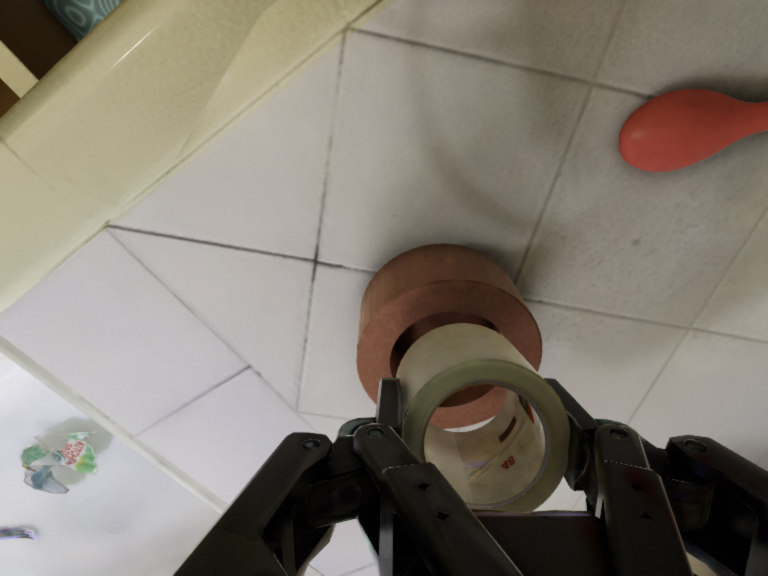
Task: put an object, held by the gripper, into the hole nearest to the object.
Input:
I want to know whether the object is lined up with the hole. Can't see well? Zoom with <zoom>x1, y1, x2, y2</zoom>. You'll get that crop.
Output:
<zoom>300, 256, 620, 576</zoom>
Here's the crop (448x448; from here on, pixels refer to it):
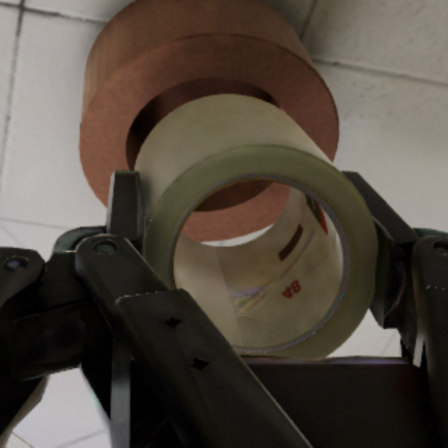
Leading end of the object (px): (225, 184)
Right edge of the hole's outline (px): (292, 131)
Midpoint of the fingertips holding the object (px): (231, 199)
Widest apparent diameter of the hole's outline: 167 px
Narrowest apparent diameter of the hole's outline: 132 px
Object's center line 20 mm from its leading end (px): (236, 212)
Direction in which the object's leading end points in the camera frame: [0.02, -0.14, 0.99]
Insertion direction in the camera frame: [-0.01, -0.47, 0.88]
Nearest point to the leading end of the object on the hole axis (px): (219, 197)
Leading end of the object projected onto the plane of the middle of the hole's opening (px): (213, 136)
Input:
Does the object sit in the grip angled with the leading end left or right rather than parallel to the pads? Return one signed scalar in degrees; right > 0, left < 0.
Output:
0
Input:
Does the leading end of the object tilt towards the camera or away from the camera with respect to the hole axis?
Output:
Away
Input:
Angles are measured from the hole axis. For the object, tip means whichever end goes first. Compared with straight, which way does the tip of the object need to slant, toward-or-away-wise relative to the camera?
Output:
Toward the camera
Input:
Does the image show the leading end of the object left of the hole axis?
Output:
No
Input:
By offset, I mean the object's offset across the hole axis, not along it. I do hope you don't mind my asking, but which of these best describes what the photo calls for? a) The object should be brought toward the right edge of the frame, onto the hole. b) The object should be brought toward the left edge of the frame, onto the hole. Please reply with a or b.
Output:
b
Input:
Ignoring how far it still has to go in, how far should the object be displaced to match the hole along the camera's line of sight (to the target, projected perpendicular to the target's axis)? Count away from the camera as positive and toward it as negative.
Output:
+4.8 mm
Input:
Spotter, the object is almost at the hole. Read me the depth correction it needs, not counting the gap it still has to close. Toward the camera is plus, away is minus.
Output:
-4.8 mm
